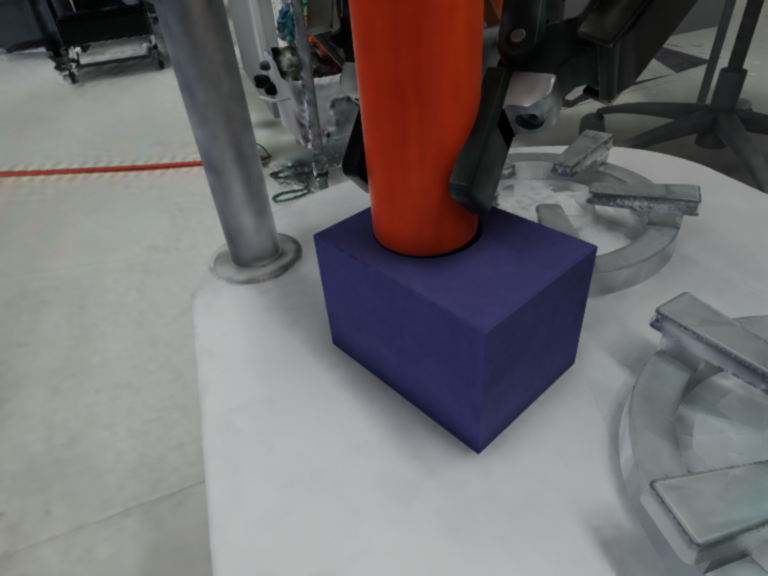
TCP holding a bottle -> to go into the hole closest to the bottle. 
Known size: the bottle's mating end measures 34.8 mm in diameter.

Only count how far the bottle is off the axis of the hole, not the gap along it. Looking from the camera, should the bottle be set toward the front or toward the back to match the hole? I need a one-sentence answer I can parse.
It should be set toward the back.
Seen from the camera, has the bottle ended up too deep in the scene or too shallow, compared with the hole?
Too shallow
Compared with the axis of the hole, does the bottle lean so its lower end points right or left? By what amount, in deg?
0°
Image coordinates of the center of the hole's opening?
(427, 227)
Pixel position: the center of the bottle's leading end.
(425, 229)
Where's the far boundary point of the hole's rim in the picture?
(426, 201)
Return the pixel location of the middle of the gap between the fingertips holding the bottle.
(411, 195)
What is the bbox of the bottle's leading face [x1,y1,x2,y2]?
[374, 204, 477, 258]
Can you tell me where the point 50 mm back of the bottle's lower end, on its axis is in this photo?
(418, 75)
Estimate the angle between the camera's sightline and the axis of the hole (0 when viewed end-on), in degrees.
59°
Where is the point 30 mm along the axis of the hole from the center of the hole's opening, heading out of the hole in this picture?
(425, 143)
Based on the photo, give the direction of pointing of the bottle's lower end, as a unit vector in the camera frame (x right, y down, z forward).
[0.08, 0.79, 0.60]
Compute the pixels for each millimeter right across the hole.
2.9
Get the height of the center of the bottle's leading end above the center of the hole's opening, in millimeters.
0.9 mm
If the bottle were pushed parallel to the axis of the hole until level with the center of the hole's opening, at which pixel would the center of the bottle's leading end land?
(425, 231)
